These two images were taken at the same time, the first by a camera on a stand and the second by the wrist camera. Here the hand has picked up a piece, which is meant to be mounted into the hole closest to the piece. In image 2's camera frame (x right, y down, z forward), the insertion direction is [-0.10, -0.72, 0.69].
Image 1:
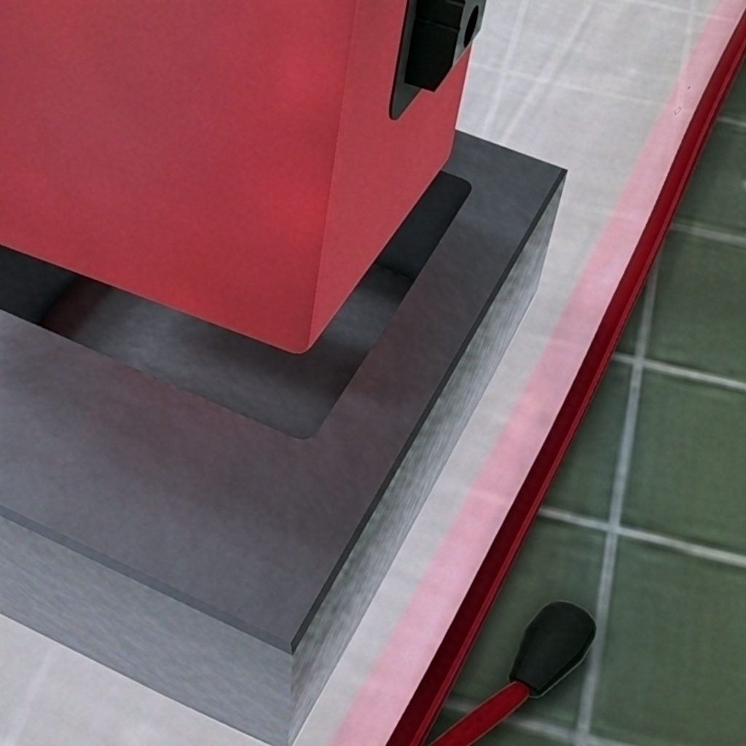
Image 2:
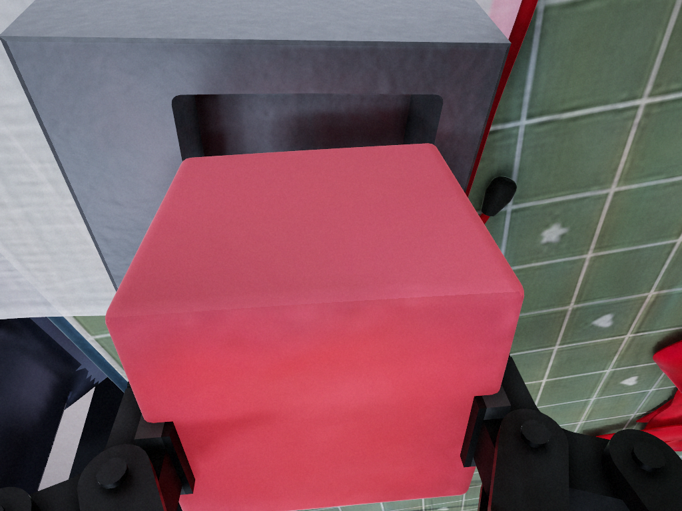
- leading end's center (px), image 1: x=205, y=188
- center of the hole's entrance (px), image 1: x=222, y=229
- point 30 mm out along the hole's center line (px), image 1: x=219, y=110
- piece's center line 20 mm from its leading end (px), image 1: x=210, y=92
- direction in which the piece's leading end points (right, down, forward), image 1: [-0.13, 0.74, 0.66]
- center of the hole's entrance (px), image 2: x=309, y=199
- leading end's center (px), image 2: x=313, y=248
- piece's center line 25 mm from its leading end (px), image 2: x=317, y=299
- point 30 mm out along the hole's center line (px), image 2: x=314, y=264
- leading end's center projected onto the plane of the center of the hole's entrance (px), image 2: x=311, y=214
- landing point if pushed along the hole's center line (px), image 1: x=208, y=252
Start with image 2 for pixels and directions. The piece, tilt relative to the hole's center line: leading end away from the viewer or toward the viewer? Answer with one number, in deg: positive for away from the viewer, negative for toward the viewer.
+10
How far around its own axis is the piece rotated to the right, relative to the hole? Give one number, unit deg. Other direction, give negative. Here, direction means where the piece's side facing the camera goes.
-3
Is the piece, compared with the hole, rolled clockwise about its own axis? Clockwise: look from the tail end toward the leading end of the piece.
no
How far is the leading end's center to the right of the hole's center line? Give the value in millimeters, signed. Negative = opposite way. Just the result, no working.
+0.2
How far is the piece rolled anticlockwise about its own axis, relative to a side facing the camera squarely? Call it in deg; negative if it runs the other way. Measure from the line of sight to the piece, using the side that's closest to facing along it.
-1
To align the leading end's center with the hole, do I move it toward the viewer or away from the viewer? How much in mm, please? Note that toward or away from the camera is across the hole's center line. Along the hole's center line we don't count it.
6.7 mm toward
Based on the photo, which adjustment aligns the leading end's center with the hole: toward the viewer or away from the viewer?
toward
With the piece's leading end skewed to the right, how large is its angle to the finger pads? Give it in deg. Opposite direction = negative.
0
